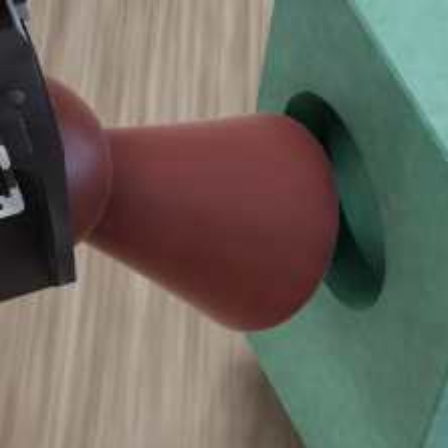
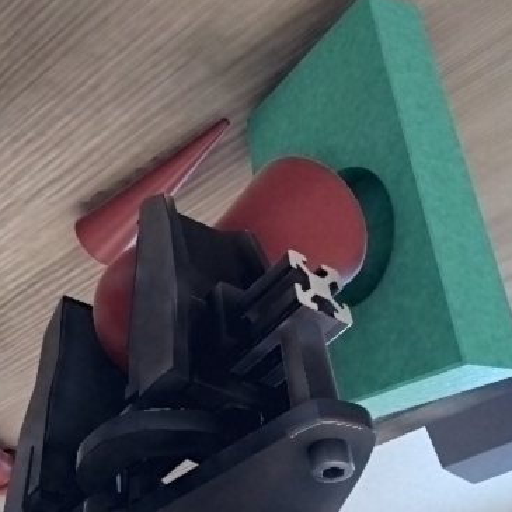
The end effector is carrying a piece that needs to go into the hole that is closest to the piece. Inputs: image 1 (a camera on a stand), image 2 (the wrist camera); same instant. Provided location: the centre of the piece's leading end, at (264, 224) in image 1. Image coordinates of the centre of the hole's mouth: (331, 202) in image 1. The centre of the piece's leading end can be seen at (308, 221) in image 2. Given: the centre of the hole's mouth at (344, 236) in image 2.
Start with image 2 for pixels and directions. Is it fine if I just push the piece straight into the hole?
No. Swing the piece's tail end 26° toward the top of the picture and 20° to the far side, pivoting on its leading end. Move the piece 2.5 mm toward the bottom of the picture. Then slide it straight in.
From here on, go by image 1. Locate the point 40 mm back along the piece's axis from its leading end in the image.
(80, 190)
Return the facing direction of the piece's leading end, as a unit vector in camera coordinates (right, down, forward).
[0.57, 0.06, 0.82]
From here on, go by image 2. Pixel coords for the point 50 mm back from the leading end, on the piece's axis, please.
(175, 291)
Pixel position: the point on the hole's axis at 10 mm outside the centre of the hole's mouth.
(314, 231)
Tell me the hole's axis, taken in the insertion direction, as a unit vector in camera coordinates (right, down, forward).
[0.92, 0.18, 0.36]
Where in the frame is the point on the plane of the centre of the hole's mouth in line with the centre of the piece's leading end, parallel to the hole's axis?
(344, 227)
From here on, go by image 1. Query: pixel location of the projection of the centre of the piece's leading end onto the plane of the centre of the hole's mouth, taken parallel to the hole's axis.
(327, 207)
